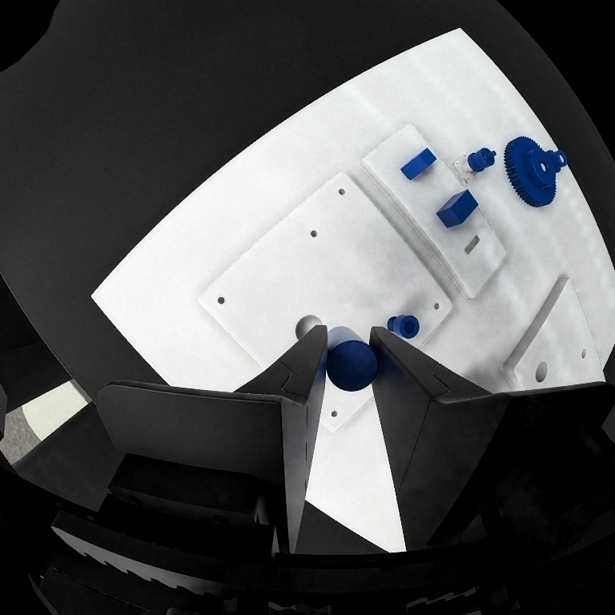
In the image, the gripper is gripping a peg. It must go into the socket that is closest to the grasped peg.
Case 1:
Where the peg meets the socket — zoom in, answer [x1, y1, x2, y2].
[290, 230, 450, 390]
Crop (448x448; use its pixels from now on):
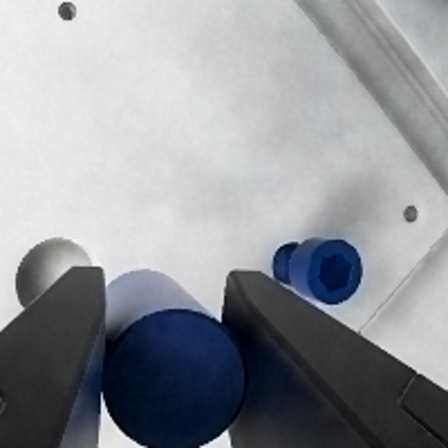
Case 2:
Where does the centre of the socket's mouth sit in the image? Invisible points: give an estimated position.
(60, 282)
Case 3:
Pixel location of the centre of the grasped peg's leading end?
(143, 318)
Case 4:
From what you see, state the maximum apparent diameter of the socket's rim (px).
89
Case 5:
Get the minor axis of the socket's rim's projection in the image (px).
86
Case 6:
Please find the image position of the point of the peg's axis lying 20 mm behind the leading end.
(153, 338)
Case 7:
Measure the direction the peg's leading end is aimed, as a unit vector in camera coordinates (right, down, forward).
[0.03, -0.03, 1.00]
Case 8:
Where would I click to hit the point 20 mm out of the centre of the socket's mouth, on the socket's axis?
(82, 295)
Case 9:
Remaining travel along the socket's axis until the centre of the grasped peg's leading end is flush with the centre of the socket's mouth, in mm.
Hard to tell when looking along the axis: about 27 to 45 mm. A look from the side would settle it.
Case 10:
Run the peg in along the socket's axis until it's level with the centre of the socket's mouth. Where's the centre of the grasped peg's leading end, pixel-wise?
(98, 294)
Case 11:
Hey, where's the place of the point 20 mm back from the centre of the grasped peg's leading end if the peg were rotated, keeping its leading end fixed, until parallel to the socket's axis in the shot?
(183, 339)
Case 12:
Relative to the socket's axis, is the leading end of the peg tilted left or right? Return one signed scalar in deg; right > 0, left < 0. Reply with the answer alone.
12
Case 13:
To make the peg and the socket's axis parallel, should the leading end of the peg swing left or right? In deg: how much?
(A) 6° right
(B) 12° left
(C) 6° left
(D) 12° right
B
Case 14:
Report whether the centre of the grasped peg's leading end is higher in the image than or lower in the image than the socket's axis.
lower
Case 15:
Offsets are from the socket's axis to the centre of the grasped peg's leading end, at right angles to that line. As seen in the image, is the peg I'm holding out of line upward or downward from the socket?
downward
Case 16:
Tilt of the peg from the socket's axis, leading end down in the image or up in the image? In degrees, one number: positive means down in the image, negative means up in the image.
1
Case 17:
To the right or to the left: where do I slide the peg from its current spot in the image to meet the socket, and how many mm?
To the left, 7.7 mm
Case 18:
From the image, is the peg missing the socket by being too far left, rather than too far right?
No
